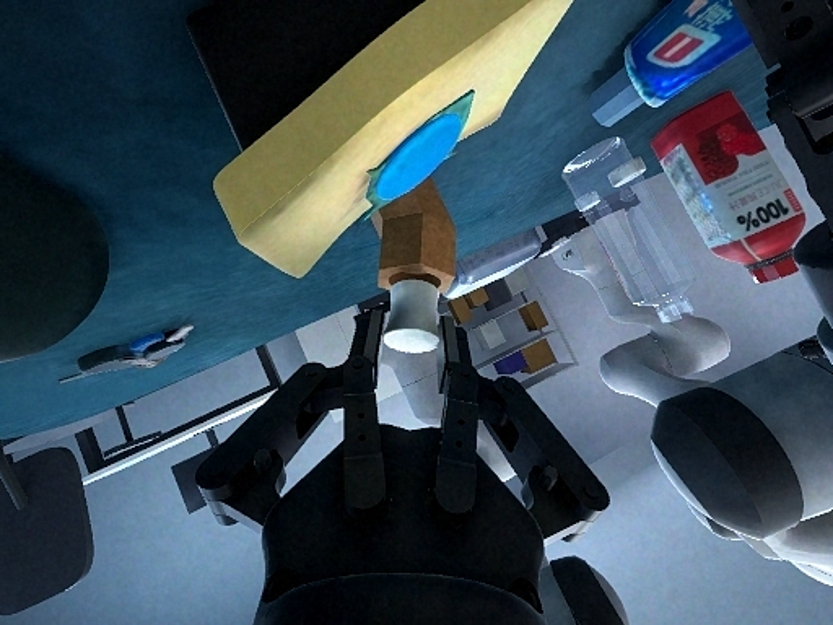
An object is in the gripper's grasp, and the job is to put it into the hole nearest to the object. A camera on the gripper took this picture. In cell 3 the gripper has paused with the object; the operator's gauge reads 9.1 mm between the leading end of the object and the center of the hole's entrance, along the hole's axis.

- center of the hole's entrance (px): (414, 282)
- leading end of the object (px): (414, 293)
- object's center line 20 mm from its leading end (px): (412, 324)
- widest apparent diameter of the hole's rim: 53 px
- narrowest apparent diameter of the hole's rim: 21 px
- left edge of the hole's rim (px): (388, 280)
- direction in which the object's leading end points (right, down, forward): [0.05, -0.88, 0.48]
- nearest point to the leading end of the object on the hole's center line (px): (413, 296)
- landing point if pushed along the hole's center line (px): (415, 278)

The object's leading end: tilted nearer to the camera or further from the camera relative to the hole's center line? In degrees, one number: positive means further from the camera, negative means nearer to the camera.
10

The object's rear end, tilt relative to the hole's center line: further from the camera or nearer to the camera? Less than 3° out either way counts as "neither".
nearer

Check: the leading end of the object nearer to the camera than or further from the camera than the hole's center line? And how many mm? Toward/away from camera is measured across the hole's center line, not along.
Can't tell exactly from this view: probably between 8.0 mm nearer and 3.0 mm further. A closer look or another angle would help.
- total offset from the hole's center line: 5.2 mm
